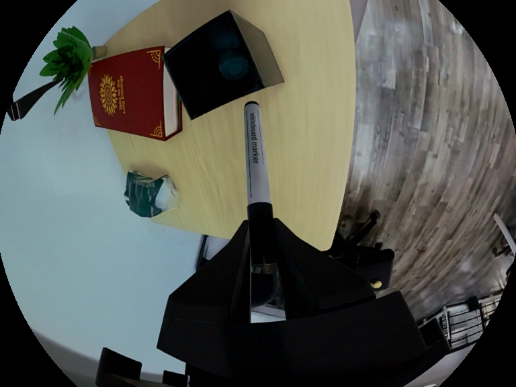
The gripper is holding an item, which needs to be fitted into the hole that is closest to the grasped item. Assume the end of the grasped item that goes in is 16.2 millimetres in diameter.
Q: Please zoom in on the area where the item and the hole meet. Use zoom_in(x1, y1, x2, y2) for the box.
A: zoom_in(220, 20, 340, 140)
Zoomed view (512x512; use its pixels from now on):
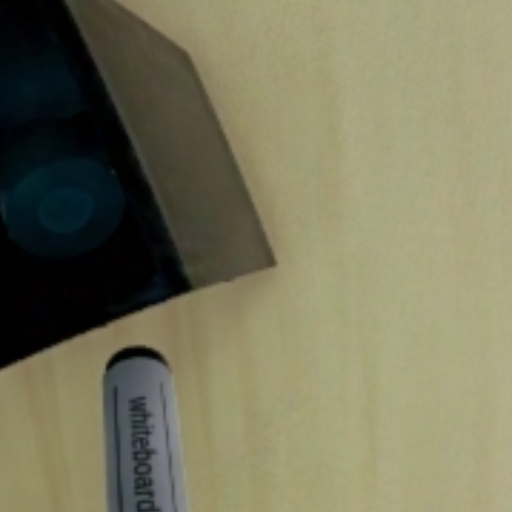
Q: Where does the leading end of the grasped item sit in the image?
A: (136, 367)
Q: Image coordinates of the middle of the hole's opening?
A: (66, 210)
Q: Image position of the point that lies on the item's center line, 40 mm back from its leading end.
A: (146, 492)
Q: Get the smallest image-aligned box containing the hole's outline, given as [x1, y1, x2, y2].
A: [38, 187, 93, 232]
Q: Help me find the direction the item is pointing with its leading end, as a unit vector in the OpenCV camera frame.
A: [-0.07, -0.91, 0.40]
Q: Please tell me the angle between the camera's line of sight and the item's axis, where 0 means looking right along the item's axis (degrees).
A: 39.0°
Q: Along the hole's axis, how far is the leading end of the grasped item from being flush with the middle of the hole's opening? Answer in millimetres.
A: 87.2 mm
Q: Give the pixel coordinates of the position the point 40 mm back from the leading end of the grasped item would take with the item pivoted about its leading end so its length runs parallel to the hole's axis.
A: (186, 495)
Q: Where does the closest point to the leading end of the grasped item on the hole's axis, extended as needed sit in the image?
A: (136, 386)
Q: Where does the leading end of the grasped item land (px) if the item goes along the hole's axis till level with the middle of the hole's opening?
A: (65, 193)
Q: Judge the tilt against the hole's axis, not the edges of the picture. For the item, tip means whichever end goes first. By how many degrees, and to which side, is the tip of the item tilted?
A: 10.5° to the right
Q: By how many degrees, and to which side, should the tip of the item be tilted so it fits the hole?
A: 10.5° to the left
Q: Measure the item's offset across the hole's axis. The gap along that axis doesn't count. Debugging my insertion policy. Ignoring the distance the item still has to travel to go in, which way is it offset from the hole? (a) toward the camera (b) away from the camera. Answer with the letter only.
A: a
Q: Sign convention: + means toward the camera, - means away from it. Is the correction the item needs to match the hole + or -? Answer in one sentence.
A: The correction is -.
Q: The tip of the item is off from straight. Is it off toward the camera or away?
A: away
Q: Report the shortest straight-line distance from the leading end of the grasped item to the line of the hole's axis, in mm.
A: 6.5 mm
